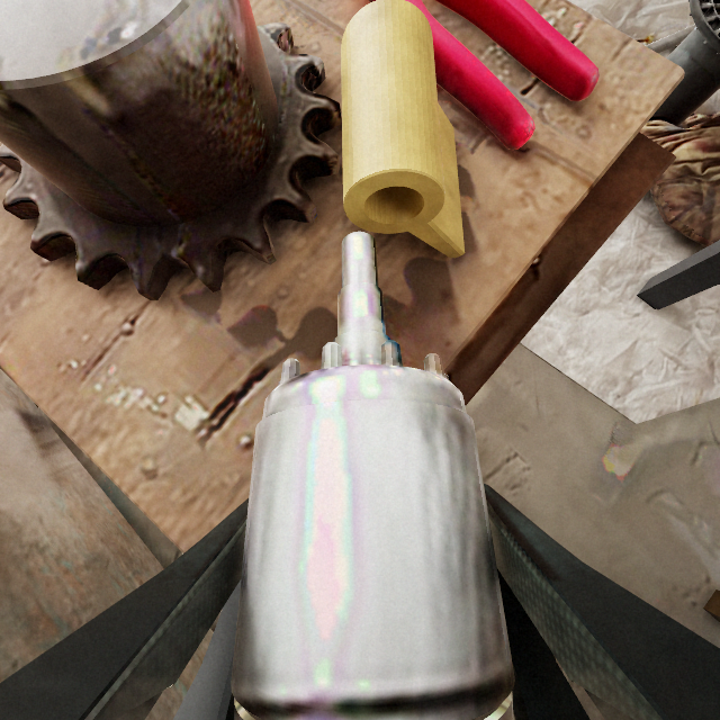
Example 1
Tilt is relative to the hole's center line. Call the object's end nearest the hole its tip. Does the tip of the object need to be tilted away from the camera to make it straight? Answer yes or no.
no
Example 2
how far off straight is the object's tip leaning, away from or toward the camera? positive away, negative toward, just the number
+13.1°
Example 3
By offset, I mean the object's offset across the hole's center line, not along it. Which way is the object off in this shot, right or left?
It's off to the left.
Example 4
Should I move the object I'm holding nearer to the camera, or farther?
I should move it nearer.
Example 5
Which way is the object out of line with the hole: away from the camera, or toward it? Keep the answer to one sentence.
It is out of line away from the camera.
